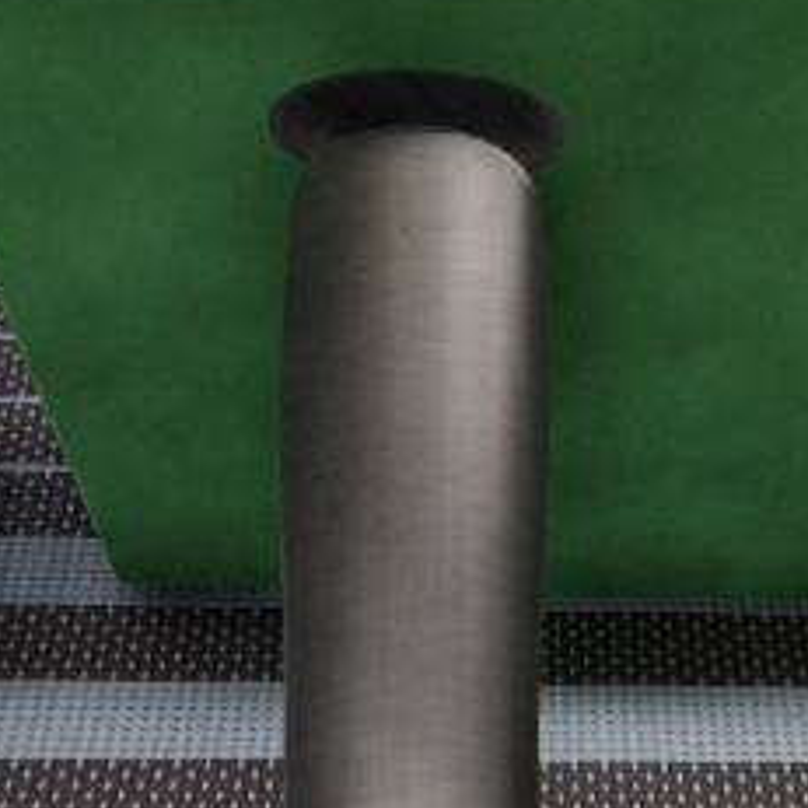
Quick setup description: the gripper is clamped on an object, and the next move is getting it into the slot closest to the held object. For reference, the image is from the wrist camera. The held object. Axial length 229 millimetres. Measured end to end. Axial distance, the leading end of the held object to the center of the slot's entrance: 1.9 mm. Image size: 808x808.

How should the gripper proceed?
It's lined up and straight, so push it straight in.
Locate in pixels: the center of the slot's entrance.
(417, 130)
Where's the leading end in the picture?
(419, 138)
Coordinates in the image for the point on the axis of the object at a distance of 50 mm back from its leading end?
(407, 654)
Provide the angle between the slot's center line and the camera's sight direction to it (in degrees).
35°
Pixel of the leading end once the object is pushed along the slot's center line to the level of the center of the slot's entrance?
(420, 123)
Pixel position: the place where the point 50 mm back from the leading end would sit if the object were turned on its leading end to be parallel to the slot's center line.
(394, 658)
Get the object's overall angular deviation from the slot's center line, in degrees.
1°
